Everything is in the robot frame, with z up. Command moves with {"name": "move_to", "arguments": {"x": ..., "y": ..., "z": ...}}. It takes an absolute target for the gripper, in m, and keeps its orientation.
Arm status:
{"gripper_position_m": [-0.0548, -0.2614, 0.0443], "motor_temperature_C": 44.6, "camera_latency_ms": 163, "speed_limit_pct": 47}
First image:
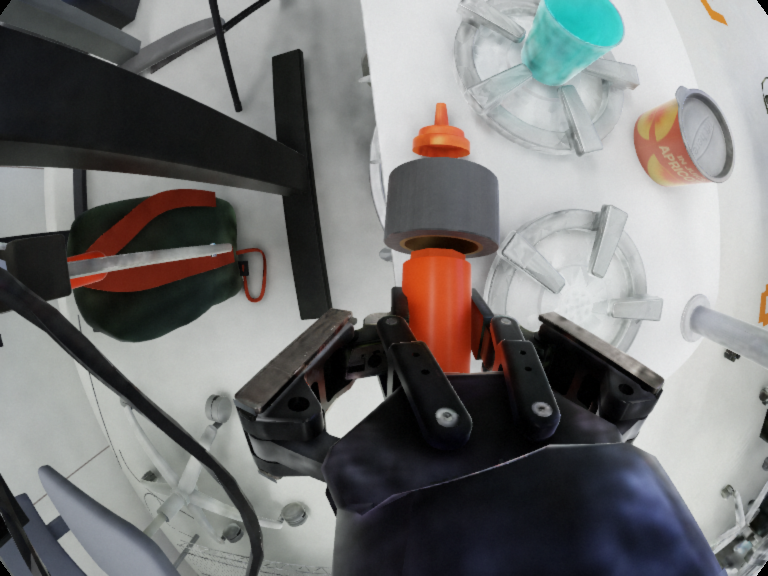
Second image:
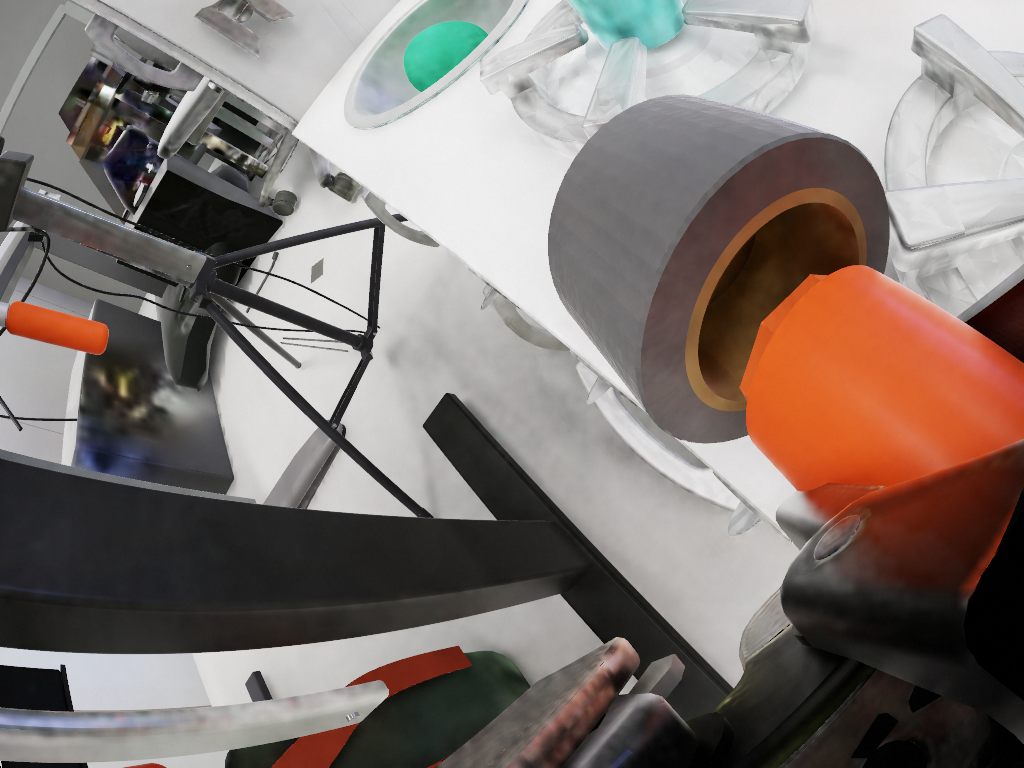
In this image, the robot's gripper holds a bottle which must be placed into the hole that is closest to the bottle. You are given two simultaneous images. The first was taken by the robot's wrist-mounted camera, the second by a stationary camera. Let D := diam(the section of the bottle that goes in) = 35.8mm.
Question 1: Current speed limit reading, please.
47%
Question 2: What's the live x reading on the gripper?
-0.0548
